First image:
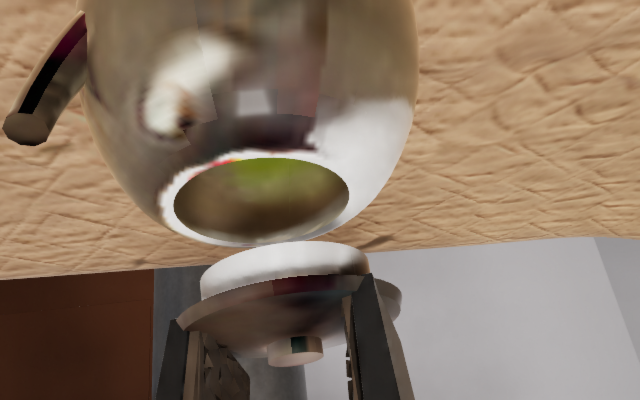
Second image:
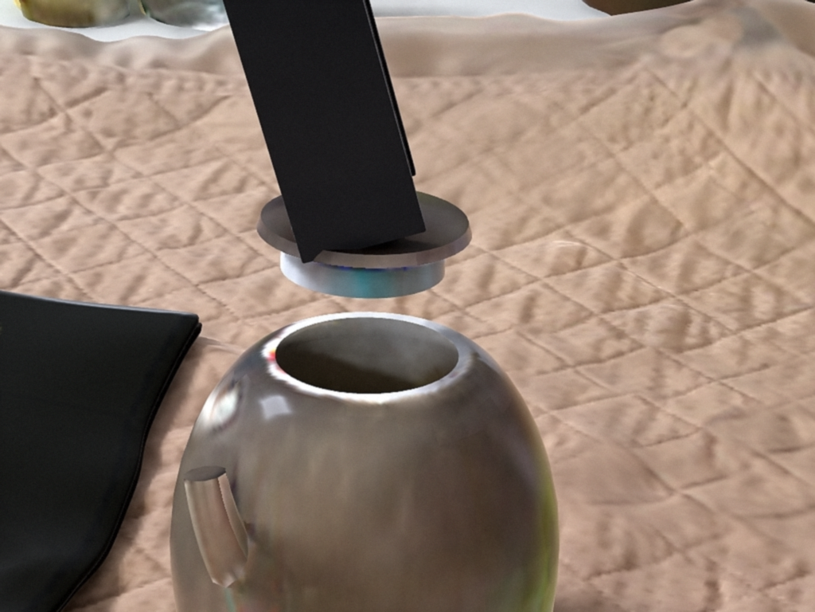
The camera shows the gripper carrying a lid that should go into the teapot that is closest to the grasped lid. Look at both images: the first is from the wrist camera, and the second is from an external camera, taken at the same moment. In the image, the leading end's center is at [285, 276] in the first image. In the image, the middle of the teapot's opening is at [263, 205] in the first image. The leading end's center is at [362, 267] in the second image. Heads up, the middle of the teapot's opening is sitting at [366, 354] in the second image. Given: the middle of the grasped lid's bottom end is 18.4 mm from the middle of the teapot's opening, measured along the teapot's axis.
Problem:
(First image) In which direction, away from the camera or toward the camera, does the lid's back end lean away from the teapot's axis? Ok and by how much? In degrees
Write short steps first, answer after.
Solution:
If it were straight, the lid would be seen about 68° from end-on
It's seen about 70° from end-on
Its back end leans 70 - 68 = 2° away from the camera, so its leading end points toward the camera
Answer: 2° away

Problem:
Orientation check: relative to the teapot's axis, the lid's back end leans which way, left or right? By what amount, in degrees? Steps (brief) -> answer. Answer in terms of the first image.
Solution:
Leading end at [285, 276]
10 mm back along its center line: [291, 322]
If it were straight, that would be at [289, 322]
The difference has a component of 1.7 px right
At about 4.97 px/mm, that's 1.7 / 4.97 = 0.3 mm
Its back end leans asin(0.3 / 10) = 2° that way, so its leading end points left
Answer: 2° right

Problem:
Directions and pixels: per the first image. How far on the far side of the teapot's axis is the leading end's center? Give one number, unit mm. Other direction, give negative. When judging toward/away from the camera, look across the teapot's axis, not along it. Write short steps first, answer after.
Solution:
The first image: leading end at [285, 276], teapot at [263, 205]
The second image: leading end at [362, 267], teapot at [366, 354]
Let g be the gap along the axis, d the offset away from the first image's camera, and s the offset to the right in the first image
s ≈ 3.6 mm
In the first image it looks 15.1 mm out along the axis: 0.88 g + 0.48 d - 0.01 s = 15.1
In the second image it looks -1.1 mm across the axis (right is positive): 0.96 d + 0.26 s = -1.1
Solving: g = 18.4 mm, d = -2.1 mm
Answer: -2.1

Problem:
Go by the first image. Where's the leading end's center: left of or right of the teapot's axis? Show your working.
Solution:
Leading end at [285, 276], teapot at [263, 205]
Gap along the axis ≈ 18.4 mm
Pushed straight in, it lands at [278, 199]
Its miss has a component of 16.0 px right
Scale that way ≈ 4.45 px/mm
Offset = 16.0 / 4.45 = 3.6 mm
Answer: right
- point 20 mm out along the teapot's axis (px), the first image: [269, 288]
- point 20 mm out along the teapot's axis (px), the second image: [367, 268]
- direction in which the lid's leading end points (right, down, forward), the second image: [-0.05, 0.93, 0.37]
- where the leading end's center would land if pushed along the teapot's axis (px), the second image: [361, 346]

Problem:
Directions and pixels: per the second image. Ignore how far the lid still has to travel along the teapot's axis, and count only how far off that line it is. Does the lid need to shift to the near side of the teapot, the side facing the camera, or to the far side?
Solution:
near

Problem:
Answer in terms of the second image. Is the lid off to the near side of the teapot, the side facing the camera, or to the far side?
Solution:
far

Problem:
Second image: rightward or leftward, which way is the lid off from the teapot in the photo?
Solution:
leftward

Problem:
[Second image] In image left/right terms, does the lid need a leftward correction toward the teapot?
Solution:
No
